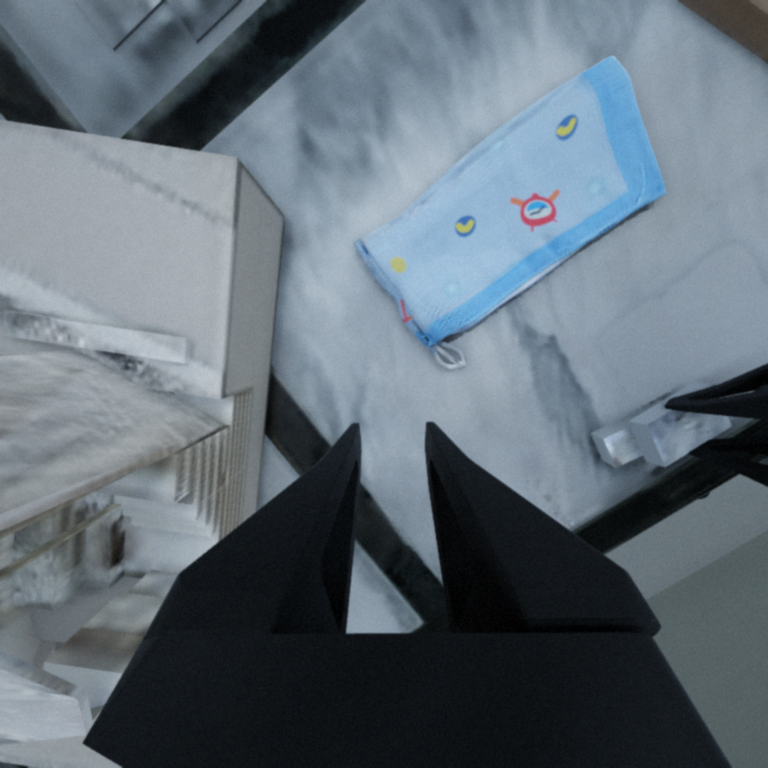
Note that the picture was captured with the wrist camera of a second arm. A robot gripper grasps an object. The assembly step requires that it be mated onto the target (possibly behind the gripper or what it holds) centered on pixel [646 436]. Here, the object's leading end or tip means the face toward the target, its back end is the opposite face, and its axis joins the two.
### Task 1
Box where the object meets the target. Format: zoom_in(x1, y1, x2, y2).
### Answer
zoom_in(558, 320, 768, 530)
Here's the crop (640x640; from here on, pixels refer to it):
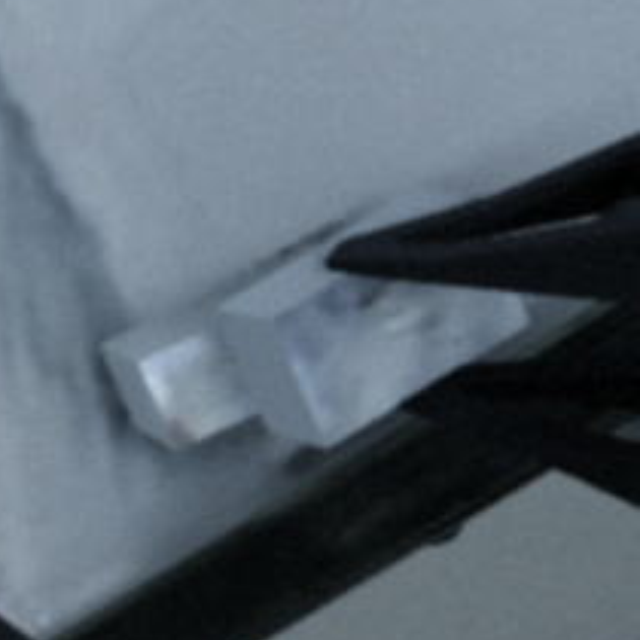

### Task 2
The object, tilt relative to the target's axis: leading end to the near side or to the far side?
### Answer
Near side

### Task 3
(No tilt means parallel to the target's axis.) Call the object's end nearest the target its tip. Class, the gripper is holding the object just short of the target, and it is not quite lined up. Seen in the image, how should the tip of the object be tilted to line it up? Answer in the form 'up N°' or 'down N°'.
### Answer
up 7°

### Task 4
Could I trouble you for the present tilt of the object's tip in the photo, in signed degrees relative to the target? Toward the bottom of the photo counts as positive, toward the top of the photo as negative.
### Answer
+7°

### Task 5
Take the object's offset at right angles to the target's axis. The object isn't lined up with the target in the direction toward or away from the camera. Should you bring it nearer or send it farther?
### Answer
Nearer

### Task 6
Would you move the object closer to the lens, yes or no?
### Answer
Yes

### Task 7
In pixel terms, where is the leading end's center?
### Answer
x=339, y=310

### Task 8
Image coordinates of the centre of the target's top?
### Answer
x=268, y=354

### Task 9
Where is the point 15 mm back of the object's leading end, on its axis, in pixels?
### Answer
x=394, y=320

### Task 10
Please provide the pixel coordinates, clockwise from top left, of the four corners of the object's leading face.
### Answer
x=214, y=308, x=410, y=190, x=459, y=312, x=267, y=430

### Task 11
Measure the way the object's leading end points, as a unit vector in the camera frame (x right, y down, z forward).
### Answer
[-0.11, -0.06, 0.99]

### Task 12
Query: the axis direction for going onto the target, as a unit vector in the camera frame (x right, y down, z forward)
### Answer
[0.02, -0.15, 0.99]

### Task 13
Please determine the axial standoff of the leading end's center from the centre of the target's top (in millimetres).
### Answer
7.7 mm

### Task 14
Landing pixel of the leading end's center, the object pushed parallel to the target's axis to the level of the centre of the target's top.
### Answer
x=316, y=304
